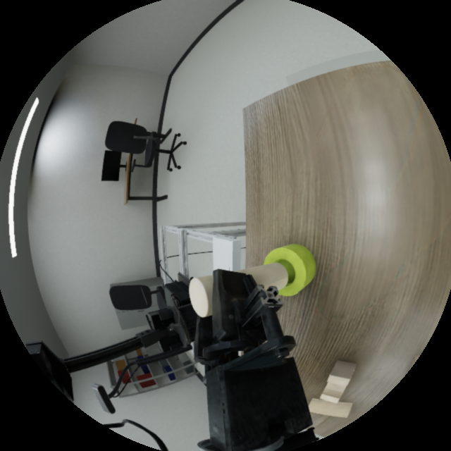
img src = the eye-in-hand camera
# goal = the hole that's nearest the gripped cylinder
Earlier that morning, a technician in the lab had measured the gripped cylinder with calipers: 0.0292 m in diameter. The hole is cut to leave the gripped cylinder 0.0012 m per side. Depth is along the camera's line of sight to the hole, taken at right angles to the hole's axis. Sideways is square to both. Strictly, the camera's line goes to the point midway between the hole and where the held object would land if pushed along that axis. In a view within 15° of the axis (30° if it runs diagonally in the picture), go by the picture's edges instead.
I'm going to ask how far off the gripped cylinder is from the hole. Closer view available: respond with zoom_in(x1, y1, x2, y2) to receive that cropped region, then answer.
zoom_in(170, 220, 320, 370)
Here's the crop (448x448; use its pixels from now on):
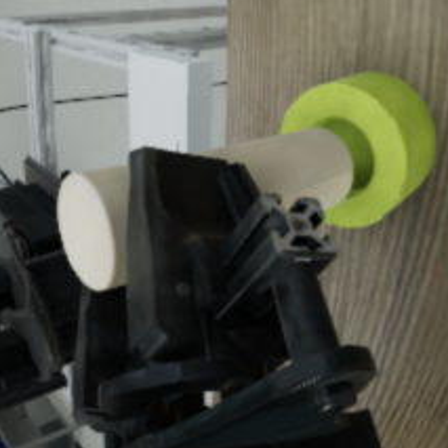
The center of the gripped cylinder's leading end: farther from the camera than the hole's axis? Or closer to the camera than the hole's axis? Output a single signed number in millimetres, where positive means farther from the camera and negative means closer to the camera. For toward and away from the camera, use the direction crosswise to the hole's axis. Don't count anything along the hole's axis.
+0.4
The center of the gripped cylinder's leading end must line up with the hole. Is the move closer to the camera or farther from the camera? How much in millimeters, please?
closer, 0.4 mm
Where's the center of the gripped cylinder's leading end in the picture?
(319, 167)
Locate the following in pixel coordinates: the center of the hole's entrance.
(336, 158)
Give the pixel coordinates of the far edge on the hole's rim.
(307, 173)
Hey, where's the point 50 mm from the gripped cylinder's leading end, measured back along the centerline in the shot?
(212, 201)
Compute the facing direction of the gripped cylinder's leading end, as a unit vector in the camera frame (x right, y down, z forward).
[0.81, 0.02, 0.59]
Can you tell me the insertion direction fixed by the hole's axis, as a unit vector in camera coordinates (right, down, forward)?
[0.78, -0.05, 0.62]
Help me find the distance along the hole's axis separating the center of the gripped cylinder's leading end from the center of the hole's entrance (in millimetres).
11.2 mm
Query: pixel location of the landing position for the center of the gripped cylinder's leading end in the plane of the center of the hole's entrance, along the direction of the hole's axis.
(336, 159)
